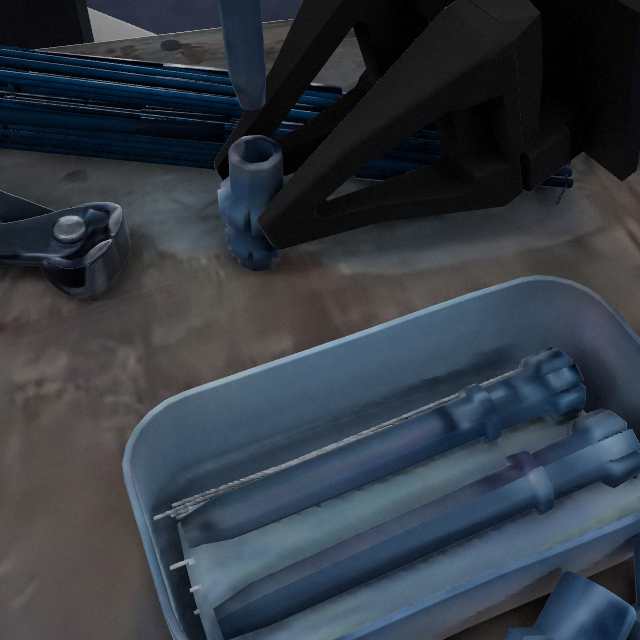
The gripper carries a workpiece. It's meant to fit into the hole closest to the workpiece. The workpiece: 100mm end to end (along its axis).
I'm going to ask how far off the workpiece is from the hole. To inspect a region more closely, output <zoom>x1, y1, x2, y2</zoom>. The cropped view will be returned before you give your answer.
<zoom>120, 0, 390, 270</zoom>
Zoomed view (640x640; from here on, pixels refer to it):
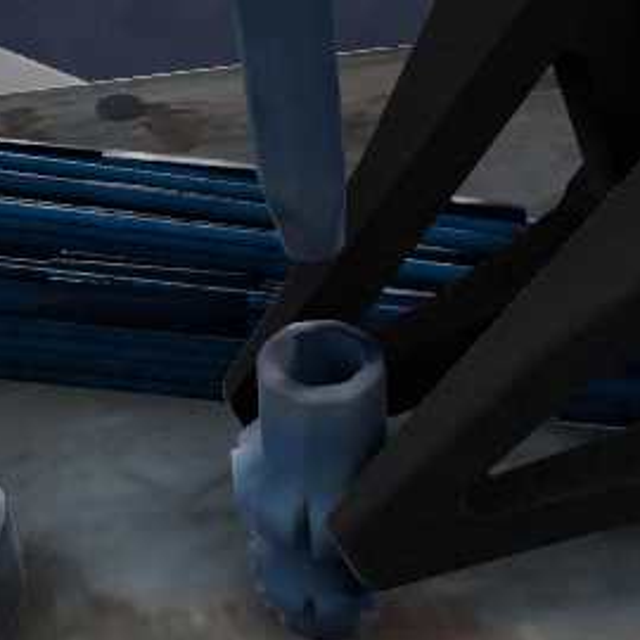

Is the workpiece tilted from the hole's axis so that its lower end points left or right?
right

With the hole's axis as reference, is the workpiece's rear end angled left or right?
left

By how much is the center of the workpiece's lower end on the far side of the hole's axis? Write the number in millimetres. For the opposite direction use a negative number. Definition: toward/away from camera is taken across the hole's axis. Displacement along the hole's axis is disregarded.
0.1
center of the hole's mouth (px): (320, 357)
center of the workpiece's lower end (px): (313, 243)
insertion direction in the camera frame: [-0.05, 0.63, 0.78]
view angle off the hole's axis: 52°
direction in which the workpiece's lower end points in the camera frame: [0.02, 0.62, 0.78]
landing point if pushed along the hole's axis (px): (317, 357)
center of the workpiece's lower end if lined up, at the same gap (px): (317, 243)
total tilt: 4°
